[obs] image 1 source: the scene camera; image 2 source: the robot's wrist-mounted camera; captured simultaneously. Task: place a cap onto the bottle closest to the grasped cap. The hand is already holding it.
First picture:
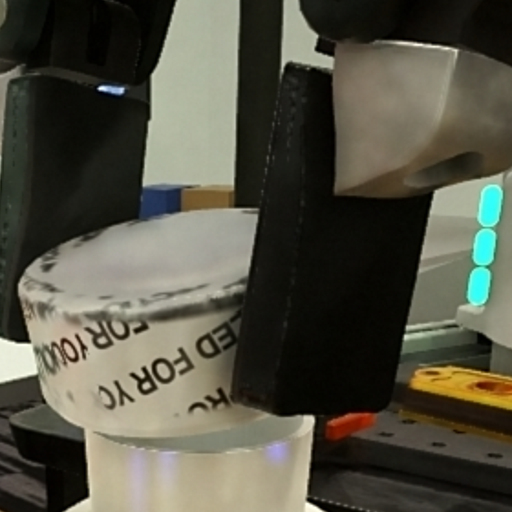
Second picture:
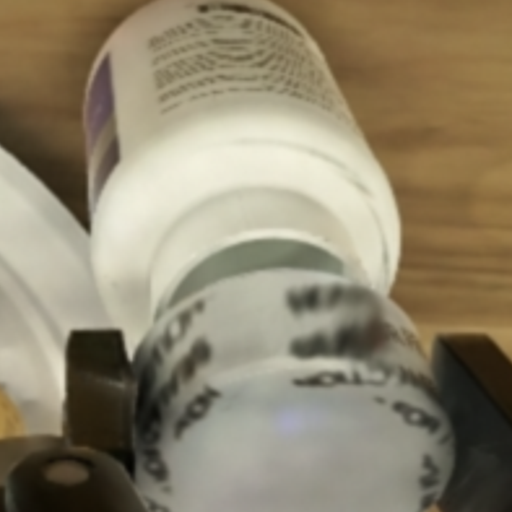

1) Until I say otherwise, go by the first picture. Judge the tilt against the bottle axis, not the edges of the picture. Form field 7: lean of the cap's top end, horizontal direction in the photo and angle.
Left, 7°

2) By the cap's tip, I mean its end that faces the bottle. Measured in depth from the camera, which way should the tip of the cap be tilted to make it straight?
Toward the camera

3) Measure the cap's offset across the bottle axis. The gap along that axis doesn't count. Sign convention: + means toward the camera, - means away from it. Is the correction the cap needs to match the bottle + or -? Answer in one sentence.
The correction is -.

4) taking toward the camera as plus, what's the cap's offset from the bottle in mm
+1.6 mm

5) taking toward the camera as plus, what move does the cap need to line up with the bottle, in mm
-1.6 mm

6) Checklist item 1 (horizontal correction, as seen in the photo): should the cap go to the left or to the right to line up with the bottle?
Right
